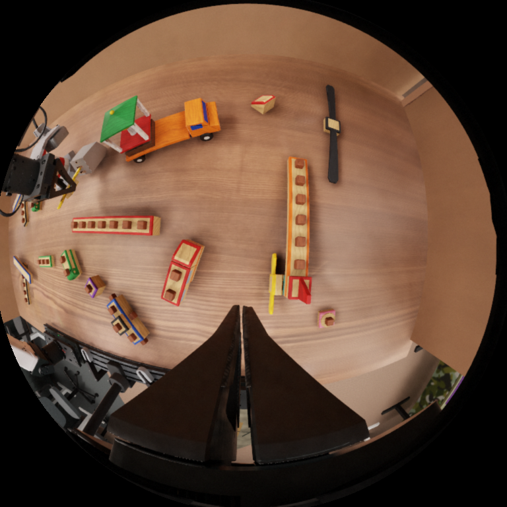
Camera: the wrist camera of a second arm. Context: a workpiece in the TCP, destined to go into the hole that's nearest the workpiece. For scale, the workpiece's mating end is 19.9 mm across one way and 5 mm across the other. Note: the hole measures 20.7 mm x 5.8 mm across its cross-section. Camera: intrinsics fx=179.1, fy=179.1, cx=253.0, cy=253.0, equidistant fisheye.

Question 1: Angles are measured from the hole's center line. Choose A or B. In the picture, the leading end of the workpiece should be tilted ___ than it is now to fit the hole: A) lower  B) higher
A

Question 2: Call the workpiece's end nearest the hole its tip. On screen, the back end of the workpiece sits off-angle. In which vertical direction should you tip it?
Up
